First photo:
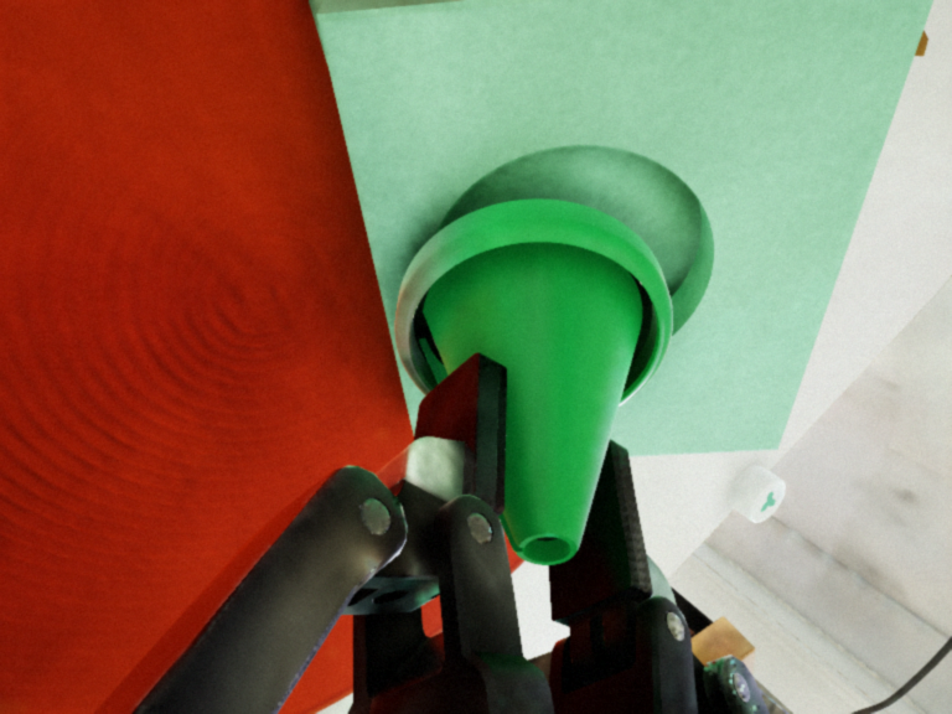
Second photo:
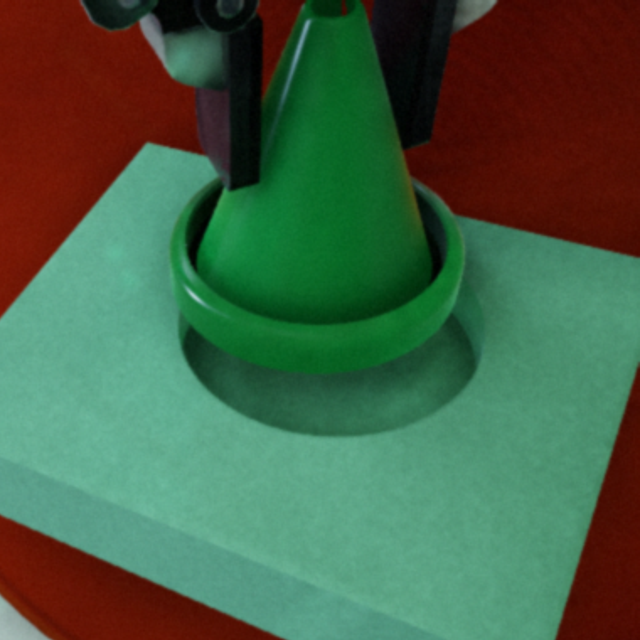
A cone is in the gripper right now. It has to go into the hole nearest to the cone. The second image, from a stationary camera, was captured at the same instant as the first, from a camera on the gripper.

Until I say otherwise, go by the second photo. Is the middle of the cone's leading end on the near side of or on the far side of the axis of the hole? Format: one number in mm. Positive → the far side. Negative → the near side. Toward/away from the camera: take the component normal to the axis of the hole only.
13
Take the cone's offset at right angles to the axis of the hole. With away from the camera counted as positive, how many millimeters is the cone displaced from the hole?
13 mm
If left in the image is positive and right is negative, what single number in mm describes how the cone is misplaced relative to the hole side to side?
+5 mm
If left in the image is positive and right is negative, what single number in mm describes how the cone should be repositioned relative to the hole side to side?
-5 mm
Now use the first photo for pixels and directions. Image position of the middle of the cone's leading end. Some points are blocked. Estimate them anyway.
x=530, y=316
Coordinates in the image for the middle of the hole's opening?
x=569, y=278
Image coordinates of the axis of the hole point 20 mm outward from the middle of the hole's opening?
x=577, y=328
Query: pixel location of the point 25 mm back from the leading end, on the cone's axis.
x=535, y=384
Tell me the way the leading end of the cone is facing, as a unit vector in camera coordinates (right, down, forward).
[0.02, -0.68, 0.73]
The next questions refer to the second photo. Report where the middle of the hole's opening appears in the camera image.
x=327, y=319
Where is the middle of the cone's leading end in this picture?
x=311, y=270
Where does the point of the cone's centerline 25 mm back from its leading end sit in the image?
x=317, y=189
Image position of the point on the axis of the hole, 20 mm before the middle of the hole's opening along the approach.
x=333, y=257
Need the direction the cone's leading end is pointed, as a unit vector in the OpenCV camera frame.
[0.10, 0.64, 0.76]
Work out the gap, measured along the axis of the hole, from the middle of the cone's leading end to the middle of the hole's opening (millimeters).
4 mm
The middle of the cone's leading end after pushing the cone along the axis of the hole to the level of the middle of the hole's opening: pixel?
x=310, y=282
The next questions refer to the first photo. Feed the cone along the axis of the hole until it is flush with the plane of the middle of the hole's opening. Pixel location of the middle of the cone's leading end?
x=530, y=306
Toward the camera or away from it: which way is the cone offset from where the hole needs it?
Away
